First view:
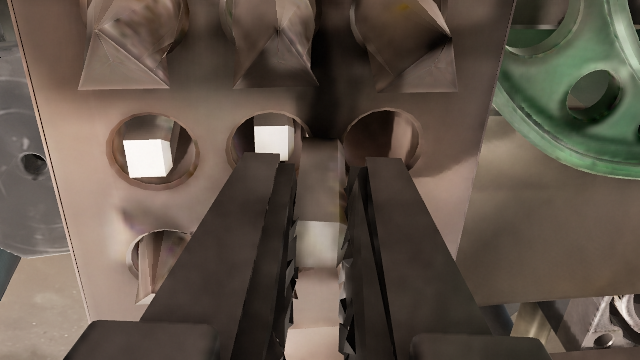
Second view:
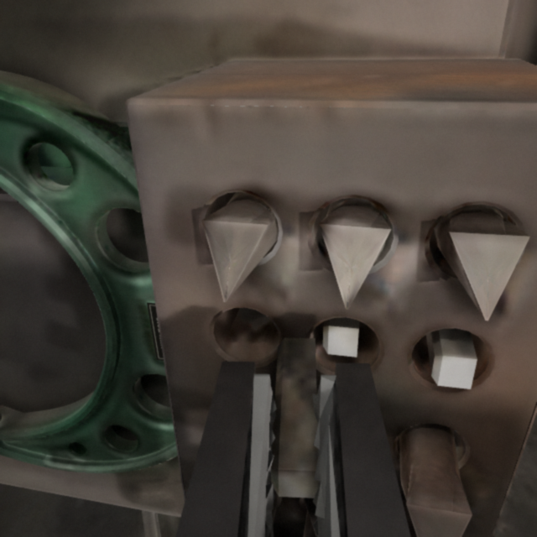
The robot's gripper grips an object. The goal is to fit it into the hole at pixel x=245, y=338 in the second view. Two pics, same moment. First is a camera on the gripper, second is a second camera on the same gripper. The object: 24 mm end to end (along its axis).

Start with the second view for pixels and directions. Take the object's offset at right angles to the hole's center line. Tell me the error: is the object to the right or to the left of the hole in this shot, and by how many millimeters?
To the right, 9 millimeters
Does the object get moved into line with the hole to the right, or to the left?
left
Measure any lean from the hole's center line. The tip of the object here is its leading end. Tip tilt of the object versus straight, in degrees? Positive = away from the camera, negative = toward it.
-3°
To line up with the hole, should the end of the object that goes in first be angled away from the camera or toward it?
away
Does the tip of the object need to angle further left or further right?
Further right
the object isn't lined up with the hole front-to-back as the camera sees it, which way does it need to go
back, away from the camera
